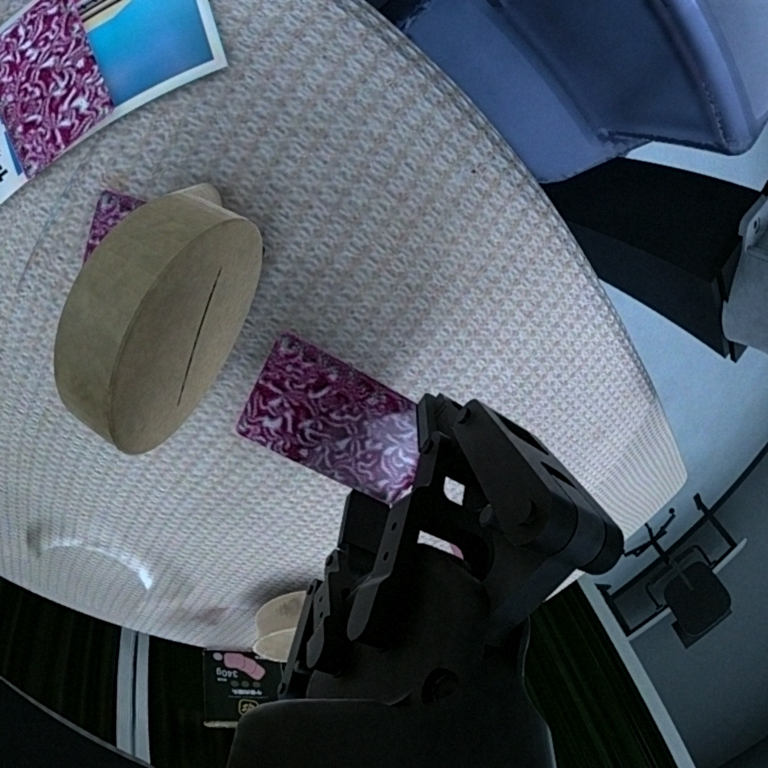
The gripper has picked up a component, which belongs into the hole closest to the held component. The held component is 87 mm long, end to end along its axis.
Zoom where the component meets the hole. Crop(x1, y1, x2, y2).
crop(130, 170, 500, 540)
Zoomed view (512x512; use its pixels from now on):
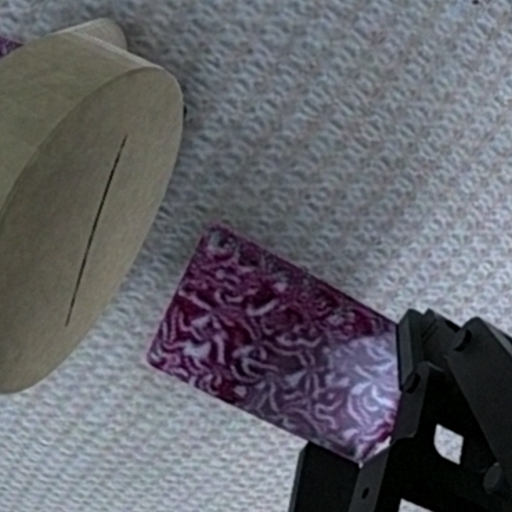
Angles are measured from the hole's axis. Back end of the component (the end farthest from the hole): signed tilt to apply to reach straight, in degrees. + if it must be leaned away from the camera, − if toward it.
-6.3°
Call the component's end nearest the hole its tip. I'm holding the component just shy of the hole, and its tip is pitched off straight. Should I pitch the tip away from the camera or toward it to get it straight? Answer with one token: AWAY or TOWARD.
AWAY
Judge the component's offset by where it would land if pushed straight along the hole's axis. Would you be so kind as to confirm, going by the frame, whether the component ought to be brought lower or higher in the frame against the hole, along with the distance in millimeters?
Higher, 2.7 mm
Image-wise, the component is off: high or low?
Low
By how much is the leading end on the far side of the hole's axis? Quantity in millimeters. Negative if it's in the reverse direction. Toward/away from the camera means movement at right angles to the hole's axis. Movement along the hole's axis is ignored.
34.0
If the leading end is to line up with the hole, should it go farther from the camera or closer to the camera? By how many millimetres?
closer, 34.0 mm
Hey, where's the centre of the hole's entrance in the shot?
[91, 238]
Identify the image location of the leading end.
[173, 296]
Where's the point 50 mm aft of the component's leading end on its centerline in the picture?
[312, 369]
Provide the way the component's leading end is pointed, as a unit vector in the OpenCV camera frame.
[-0.85, -0.47, -0.22]
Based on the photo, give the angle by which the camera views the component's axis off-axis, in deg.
85.5°
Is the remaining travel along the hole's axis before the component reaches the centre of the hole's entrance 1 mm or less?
no
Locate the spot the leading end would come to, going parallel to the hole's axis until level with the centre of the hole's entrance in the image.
[120, 265]
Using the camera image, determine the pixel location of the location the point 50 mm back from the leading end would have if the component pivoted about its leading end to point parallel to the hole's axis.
[314, 371]
